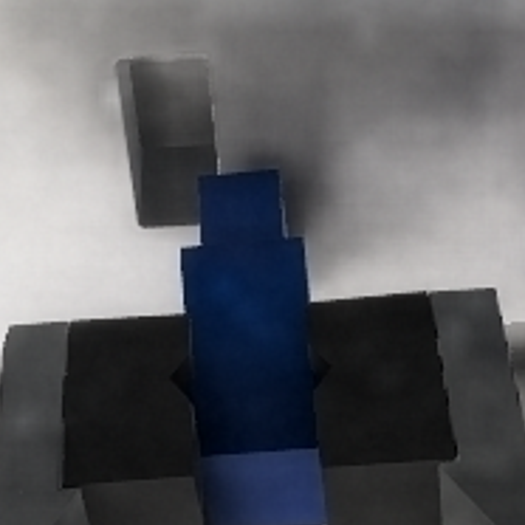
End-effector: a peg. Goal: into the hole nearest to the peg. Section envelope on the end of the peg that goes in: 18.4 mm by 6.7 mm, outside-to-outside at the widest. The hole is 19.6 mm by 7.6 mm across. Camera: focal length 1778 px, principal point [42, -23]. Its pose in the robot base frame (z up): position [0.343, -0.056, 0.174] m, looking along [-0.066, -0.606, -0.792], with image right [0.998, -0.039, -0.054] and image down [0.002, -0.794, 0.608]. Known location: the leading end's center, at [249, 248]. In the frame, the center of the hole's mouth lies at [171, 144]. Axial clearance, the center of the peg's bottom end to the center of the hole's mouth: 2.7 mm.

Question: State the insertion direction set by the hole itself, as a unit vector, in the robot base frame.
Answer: [0.00, 0.00, -1.00]
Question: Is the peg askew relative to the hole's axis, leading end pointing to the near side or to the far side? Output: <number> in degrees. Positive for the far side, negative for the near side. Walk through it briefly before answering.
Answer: If it were straight, the peg would be seen about 46° from end-on
It's seen about 47° from end-on
Its back end leans 47 - 46 = 1° to the far side, so its leading end points to the near side
=> -1
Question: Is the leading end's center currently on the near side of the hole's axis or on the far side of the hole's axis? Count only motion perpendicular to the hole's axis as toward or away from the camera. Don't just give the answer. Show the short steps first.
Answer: Leading end at [249, 248], hole at [171, 144]
Gap along the axis ≈ 2.7 mm
Pushed straight in, it lands at [248, 226]
Its miss has a component of 82.9 px to the far side
Scale that way ≈ 8.36 px/mm
Offset = 82.9 / 8.36 = 9.9 mm
=> Far side
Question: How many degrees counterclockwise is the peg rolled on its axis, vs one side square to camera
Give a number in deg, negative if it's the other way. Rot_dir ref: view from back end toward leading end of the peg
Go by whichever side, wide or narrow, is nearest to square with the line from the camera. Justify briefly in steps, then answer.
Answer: Across its leading end, its midline runs from [211, 252] to [288, 245]
Square to the camera, that would run from [210, 250] to [288, 246]
So it's rolled about 3° counterclockwise
=> 3
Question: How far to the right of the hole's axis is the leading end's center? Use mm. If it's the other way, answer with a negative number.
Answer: 6.4
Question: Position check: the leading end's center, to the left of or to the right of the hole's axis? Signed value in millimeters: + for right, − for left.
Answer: 6.4
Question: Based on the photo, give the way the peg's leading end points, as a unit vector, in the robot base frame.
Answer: [-0.01, 0.01, -1.00]
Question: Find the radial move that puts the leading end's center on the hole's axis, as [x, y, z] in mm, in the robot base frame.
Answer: [-6.8, 9.7, 0.0]
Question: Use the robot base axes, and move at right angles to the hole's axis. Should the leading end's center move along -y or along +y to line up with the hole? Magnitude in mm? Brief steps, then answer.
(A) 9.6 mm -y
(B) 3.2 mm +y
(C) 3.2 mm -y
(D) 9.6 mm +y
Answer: Move right ≈ -6.4 mm, along [1.00, 0.04, 0.00]
Move to the far side ≈ -9.9 mm, along [0.04, -1.00, 0.00]
y: -6.4 × 0.04 + -9.9 × -1.0 = 9.6 mm
=> D
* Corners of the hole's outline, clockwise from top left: [114, 60], [206, 53], [225, 223], [139, 228]
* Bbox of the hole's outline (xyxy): [114, 53, 225, 228]
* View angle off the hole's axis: 43°
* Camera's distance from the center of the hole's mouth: 15.2 cm
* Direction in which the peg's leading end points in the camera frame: [0.04, -0.61, 0.79]
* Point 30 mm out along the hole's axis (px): [173, 430]
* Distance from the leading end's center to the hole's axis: 11.8 mm
